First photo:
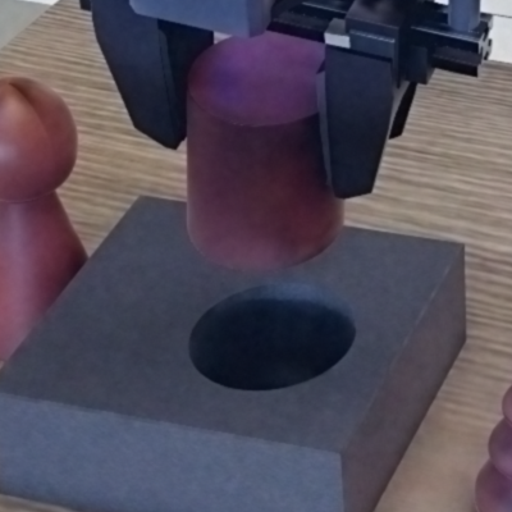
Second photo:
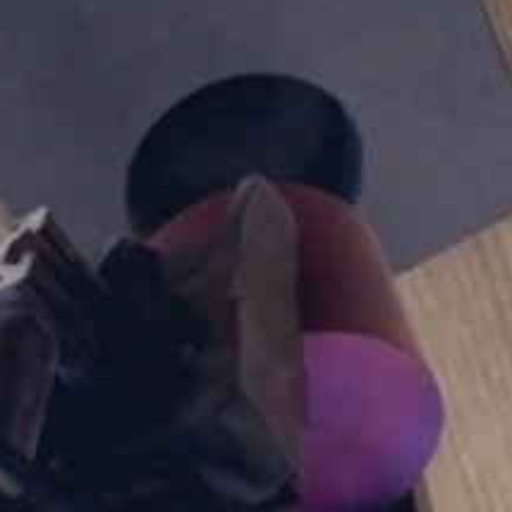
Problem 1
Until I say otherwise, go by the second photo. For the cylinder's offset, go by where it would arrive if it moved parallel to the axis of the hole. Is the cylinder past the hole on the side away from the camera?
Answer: Yes
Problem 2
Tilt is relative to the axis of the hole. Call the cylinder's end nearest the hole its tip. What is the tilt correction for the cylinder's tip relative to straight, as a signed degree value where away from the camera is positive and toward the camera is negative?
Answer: +6°
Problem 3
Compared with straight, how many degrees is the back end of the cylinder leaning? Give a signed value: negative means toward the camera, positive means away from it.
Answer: +6°
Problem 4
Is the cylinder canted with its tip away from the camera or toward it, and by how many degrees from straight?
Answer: Tip toward the camera, 6°
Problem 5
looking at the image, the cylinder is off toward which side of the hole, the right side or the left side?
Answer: the left side
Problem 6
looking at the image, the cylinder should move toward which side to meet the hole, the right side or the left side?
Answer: the right side
